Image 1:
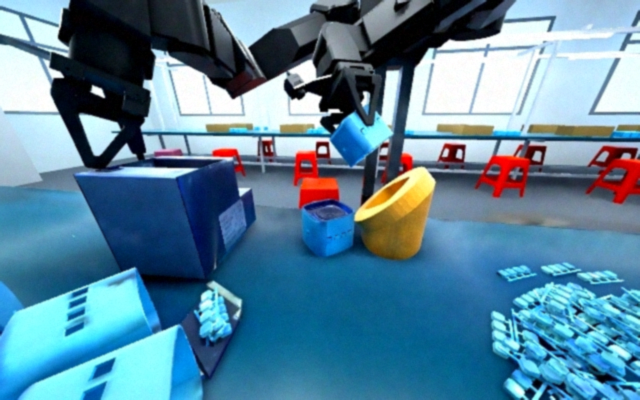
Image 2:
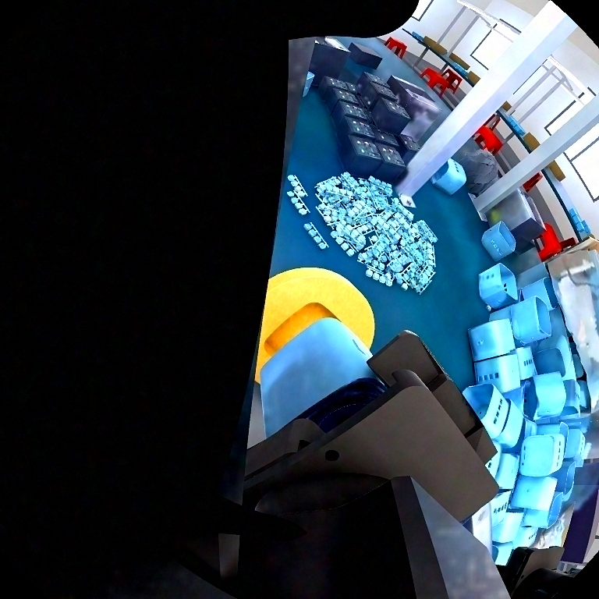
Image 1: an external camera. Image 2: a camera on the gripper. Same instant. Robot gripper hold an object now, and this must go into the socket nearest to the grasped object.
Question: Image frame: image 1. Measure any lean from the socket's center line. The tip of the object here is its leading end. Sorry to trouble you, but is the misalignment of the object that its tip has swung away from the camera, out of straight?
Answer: No
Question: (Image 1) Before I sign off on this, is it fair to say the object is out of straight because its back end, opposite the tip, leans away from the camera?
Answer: Yes
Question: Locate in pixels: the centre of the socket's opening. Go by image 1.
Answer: [385, 193]
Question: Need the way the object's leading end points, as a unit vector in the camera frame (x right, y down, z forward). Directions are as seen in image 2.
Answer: [-0.17, -0.39, 0.90]
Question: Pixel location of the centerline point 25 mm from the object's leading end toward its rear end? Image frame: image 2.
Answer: [329, 393]
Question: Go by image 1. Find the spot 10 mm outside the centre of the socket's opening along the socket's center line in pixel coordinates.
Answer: [382, 189]
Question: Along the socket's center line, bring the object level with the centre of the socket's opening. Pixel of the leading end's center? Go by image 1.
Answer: [397, 183]
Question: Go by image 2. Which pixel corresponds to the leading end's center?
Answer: [320, 370]
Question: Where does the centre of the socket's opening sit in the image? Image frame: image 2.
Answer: [309, 343]
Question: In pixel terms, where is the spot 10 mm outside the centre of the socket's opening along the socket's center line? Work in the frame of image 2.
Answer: [312, 349]
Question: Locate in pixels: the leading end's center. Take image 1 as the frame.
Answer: [371, 151]
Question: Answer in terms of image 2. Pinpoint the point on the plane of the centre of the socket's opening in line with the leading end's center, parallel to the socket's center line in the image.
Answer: [300, 322]
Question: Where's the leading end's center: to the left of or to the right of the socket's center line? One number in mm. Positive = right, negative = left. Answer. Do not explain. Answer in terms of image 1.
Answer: 26
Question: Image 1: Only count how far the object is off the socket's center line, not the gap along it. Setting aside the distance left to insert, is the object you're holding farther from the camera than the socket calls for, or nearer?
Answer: Farther
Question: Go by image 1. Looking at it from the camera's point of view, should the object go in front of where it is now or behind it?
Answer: front
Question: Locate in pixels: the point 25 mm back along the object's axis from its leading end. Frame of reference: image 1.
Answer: [362, 140]
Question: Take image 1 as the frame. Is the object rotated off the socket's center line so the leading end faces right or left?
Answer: Left
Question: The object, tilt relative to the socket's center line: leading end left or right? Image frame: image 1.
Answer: Left
